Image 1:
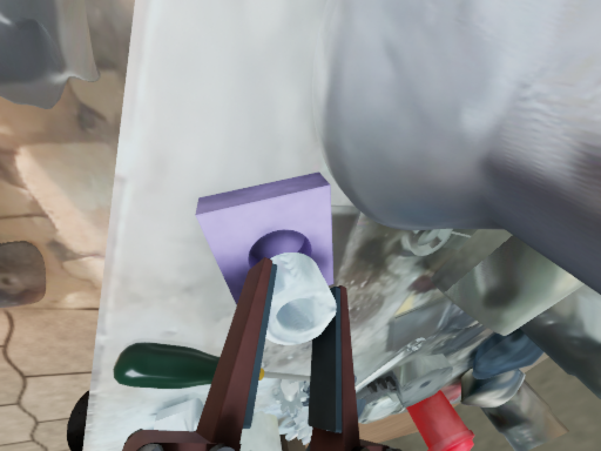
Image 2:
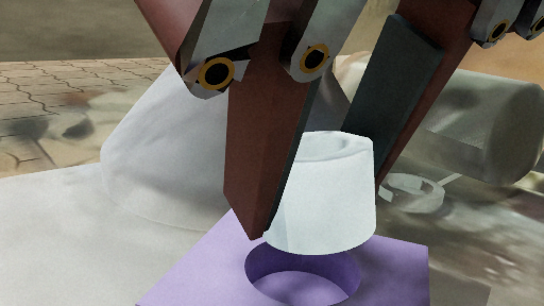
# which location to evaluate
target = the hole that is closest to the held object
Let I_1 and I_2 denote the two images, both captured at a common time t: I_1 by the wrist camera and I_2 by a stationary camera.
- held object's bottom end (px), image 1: [288, 280]
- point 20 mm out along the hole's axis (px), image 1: [287, 279]
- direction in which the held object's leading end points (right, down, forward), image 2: [0.11, 0.95, 0.28]
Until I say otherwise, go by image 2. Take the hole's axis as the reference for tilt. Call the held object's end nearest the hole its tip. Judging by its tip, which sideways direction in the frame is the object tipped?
Right
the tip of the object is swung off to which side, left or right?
right
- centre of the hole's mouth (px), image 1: [281, 256]
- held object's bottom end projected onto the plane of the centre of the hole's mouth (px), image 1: [282, 260]
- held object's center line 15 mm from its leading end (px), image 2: [313, 182]
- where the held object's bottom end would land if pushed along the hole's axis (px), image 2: [312, 269]
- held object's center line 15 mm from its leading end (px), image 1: [293, 298]
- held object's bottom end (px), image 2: [317, 224]
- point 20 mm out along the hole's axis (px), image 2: [307, 216]
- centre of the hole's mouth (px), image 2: [302, 267]
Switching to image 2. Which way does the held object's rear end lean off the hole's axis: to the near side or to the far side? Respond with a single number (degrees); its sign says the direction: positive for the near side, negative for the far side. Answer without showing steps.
-1
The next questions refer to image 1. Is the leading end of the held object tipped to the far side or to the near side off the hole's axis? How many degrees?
far side, 10°
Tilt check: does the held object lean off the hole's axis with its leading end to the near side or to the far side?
far side
